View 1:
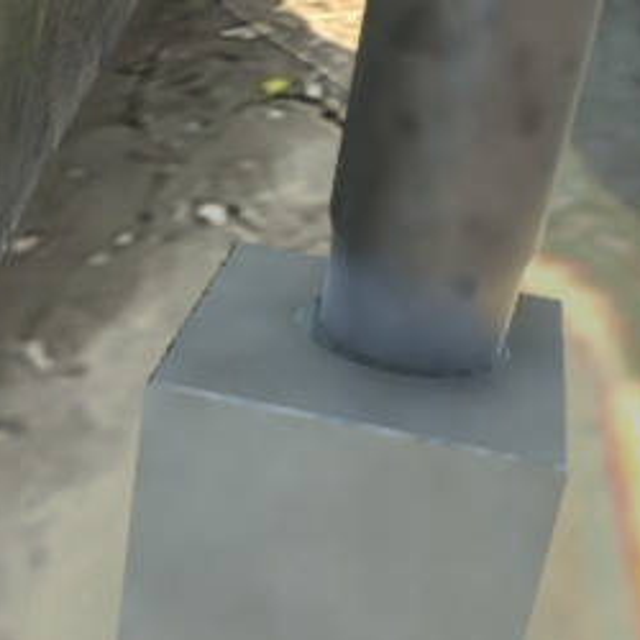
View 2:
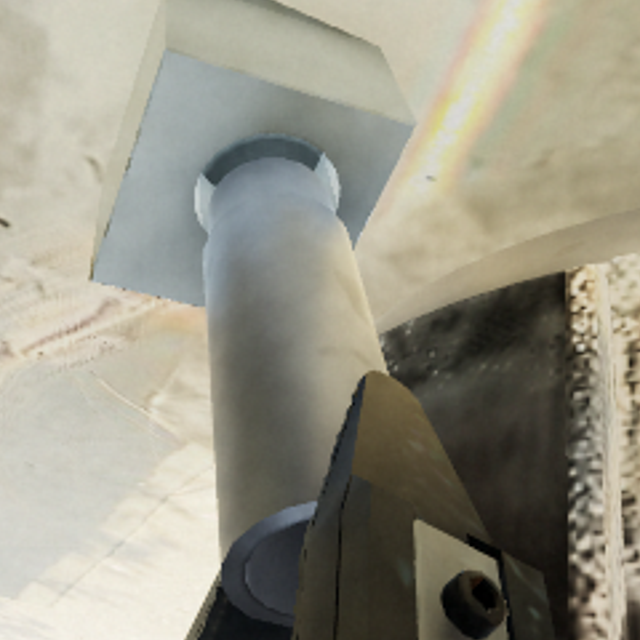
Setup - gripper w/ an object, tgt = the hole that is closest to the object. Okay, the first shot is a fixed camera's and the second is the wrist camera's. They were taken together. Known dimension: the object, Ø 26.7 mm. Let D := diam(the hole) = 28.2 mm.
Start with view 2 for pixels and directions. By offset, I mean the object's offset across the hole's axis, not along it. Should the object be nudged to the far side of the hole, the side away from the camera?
No
